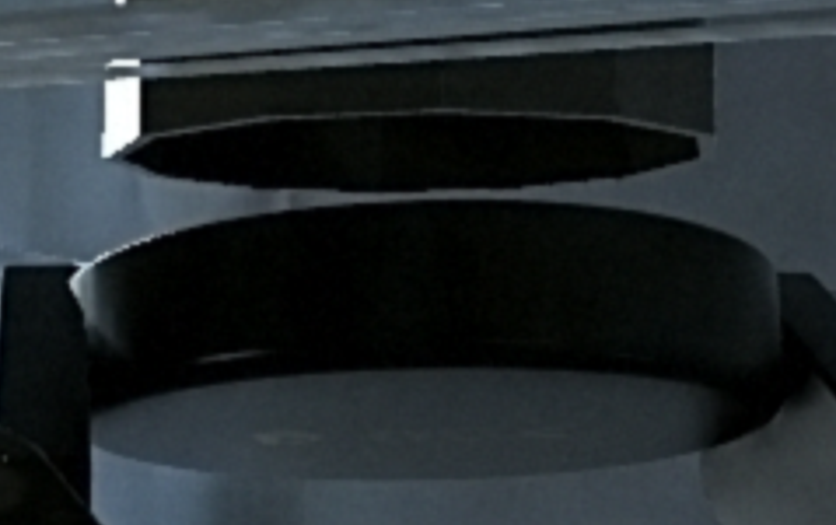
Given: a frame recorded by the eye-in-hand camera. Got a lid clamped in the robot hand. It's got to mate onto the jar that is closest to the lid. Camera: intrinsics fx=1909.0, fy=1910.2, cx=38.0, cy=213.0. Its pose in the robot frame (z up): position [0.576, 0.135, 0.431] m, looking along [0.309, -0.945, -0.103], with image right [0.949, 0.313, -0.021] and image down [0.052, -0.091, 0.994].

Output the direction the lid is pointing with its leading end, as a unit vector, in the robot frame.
[0.05, -0.17, -0.98]
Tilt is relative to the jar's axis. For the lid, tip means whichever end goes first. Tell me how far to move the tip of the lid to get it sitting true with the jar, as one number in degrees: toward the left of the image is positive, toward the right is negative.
-2°
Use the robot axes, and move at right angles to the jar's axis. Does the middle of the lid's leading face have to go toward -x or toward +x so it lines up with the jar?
+x
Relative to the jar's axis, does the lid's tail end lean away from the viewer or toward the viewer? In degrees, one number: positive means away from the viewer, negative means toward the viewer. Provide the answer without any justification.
-10
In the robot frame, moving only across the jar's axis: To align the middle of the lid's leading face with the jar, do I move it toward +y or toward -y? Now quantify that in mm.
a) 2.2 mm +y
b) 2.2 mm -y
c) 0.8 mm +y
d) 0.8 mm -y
b
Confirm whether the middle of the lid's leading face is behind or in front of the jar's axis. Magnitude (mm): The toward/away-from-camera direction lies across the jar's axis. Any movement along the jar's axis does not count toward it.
Unclear from this view: somewhere between 7.0 mm in front and 3.0 mm behind. I'd look again from closer, or from another side.
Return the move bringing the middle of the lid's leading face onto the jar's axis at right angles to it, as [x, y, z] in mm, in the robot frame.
[1.1, -2.2, 0.0]
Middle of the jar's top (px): (406, 160)
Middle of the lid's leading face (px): (407, 294)
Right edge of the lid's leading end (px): (770, 282)
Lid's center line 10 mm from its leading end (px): (412, 410)
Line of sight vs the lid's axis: 77°
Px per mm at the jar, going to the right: 11.7
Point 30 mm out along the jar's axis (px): (405, 509)
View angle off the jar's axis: 82°
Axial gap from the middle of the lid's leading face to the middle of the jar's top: 11.8 mm
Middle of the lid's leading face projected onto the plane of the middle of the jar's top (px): (407, 157)
